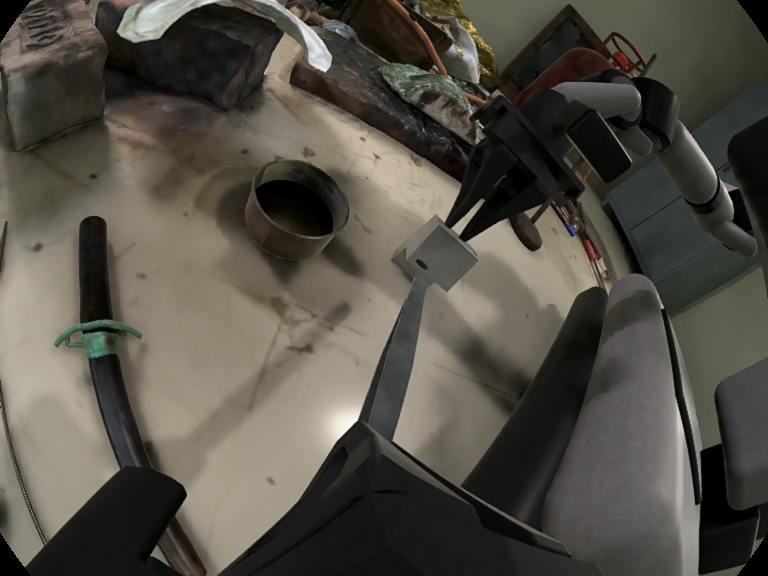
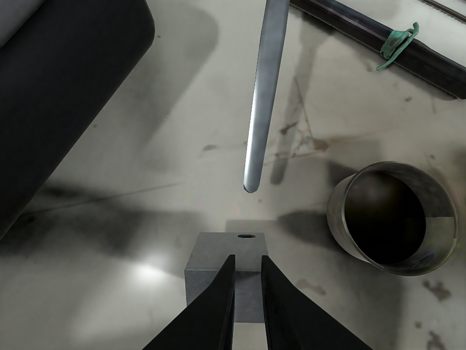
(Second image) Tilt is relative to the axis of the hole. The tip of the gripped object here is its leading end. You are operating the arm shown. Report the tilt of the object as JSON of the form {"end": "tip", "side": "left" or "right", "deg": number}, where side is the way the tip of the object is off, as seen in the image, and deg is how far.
{"end": "tip", "side": "left", "deg": 8}

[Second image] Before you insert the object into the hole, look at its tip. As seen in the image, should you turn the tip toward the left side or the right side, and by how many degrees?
The right side, 8 degrees

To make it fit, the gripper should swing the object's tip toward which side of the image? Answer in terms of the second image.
Right

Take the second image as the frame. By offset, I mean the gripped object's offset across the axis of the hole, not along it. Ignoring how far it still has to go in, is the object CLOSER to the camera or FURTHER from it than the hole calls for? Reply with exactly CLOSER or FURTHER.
FURTHER

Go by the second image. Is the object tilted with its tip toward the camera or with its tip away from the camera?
It's tilted 6° with its tip toward the camera.

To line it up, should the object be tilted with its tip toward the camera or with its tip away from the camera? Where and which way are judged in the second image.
Tilt it 6° with its tip away from the camera.

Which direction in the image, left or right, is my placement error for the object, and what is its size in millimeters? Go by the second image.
Right, 2.2 mm

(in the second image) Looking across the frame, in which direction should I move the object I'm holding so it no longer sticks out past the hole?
To the left.
